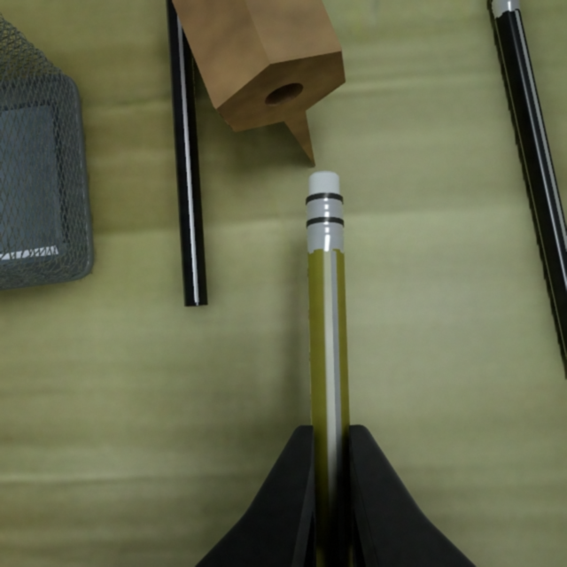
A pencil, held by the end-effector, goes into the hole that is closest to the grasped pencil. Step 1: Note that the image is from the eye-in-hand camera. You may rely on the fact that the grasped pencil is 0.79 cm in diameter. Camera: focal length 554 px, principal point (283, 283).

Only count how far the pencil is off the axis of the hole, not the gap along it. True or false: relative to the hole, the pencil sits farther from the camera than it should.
True
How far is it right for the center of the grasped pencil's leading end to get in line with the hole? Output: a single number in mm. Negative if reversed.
-1.4
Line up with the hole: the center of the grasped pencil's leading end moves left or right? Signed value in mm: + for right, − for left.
-1.4
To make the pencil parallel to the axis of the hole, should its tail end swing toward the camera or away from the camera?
away
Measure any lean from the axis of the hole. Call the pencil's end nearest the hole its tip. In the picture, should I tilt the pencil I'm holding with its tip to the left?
Yes
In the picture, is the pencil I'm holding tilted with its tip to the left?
No
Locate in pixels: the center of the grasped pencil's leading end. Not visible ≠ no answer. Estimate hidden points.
(323, 175)
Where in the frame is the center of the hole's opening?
(284, 95)
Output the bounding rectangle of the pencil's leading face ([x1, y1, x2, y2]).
[308, 169, 339, 181]
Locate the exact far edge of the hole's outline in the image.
(287, 102)
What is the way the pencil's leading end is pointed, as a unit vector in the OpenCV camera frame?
[-0.01, -0.98, 0.18]
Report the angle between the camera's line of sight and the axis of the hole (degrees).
68°
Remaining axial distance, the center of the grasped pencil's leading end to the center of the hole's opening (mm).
17.8 mm
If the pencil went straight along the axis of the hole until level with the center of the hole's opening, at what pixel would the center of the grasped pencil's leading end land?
(293, 100)
